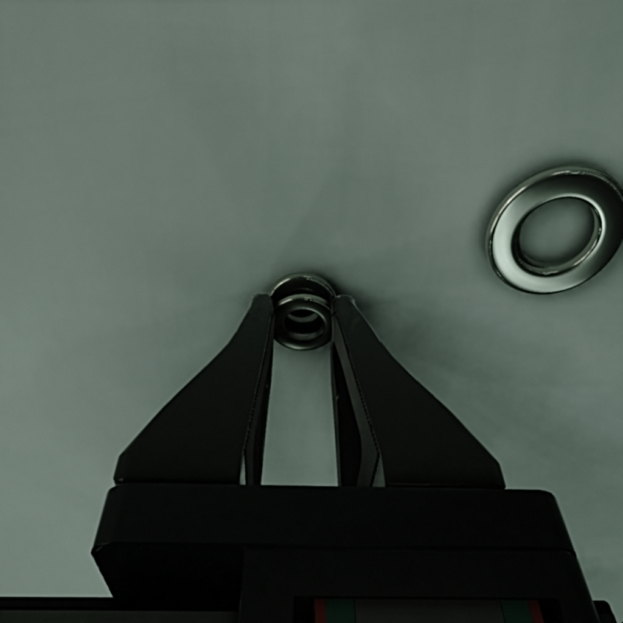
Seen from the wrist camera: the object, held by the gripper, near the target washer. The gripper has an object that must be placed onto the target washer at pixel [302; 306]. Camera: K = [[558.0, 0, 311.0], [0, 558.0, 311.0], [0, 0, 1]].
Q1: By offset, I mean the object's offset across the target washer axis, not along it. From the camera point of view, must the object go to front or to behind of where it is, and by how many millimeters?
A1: To front, 1.9 mm

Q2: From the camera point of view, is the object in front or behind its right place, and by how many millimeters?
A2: Behind, 1.9 mm

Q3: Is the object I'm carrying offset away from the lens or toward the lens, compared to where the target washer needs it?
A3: It's offset away from the lens.

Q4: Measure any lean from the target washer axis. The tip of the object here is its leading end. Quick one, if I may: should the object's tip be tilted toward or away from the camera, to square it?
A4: Away
